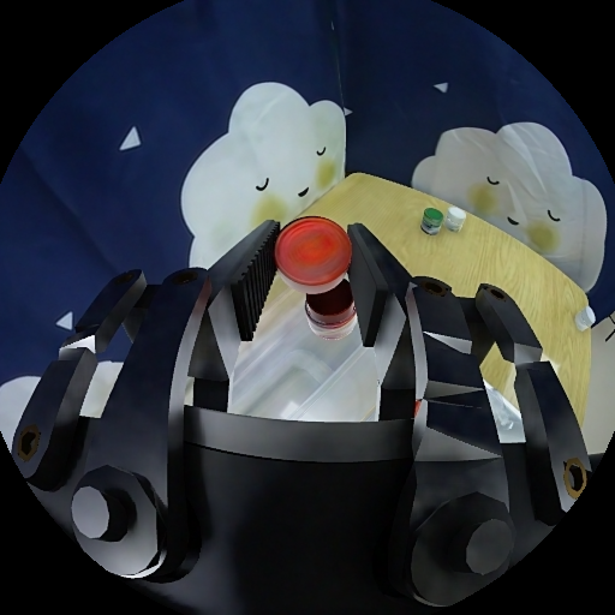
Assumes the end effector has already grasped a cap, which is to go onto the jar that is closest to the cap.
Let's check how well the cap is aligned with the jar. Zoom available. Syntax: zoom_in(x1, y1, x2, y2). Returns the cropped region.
zoom_in(240, 220, 370, 350)
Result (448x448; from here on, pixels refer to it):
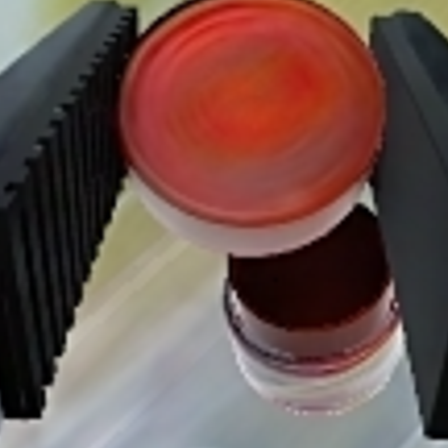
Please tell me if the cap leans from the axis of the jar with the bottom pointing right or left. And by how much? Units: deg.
left, 5°
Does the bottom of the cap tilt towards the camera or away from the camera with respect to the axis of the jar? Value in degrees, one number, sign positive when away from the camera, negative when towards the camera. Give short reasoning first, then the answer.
If it were straight, the cap would be seen about 43° from end-on
It's seen about 25° from end-on
Its top leans 43 - 25 = 18° towards the camera, so its bottom points away from the camera
=> 18
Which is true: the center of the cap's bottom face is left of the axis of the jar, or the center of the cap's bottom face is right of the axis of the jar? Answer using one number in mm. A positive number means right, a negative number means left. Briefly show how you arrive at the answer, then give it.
Bottom at (249, 136), jar at (310, 257)
Gap along the axis ≈ 31.1 mm
Pushed straight on, it lands at (272, 261)
Its miss has a component of 37.8 px left
Scale that way ≈ 6.05 px/mm
Offset = 37.8 / 6.05 = 6.2 mm
=> -6.2
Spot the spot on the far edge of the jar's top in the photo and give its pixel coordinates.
(299, 191)
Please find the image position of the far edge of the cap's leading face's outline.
(238, 30)
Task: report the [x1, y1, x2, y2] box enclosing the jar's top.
[226, 190, 394, 332]
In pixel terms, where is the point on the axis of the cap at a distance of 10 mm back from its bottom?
(249, 101)
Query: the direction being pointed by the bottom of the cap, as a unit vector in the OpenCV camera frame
[0.02, 0.22, 0.97]
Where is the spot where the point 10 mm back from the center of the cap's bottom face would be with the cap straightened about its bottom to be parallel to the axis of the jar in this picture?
(239, 83)
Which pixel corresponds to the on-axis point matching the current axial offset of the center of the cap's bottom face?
(296, 130)
